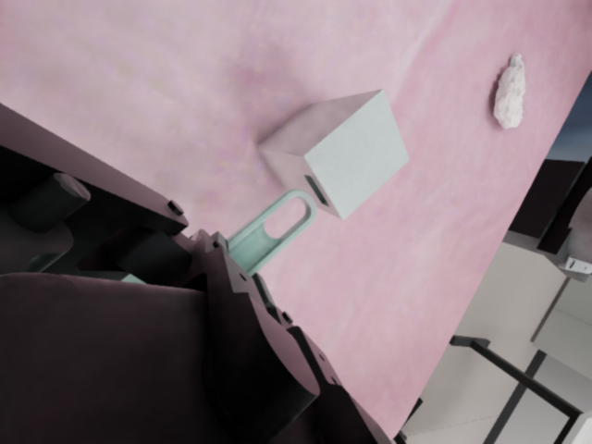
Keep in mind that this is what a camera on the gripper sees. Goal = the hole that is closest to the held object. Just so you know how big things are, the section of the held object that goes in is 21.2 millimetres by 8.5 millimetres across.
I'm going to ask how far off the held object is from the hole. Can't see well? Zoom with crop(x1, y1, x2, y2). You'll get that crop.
crop(190, 110, 370, 290)
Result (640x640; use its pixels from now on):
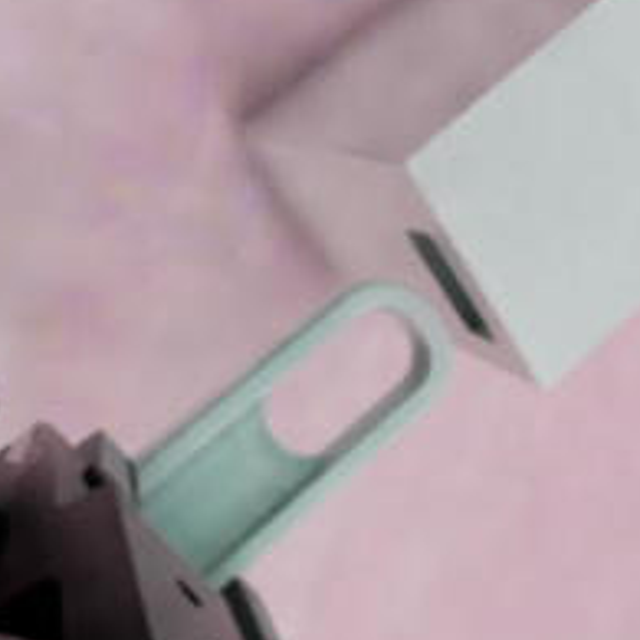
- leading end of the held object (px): (427, 308)
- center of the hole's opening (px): (450, 286)
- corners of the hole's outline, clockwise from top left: (401, 226), (430, 235), (499, 345), (469, 331)
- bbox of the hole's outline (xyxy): [401, 226, 499, 345]
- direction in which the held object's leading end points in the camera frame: [0.75, -0.65, 0.12]
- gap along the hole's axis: 6.8 mm
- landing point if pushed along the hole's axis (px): (461, 278)
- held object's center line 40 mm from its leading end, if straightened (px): (217, 491)
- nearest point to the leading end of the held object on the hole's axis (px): (418, 315)

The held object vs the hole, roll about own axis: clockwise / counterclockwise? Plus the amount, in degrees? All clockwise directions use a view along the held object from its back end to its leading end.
counterclockwise, 12 degrees

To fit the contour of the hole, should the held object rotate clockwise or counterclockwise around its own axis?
clockwise

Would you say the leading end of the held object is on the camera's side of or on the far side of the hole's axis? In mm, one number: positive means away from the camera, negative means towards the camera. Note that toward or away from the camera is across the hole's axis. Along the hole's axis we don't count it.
-6.9

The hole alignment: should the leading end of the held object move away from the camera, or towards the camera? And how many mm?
away, 6.9 mm
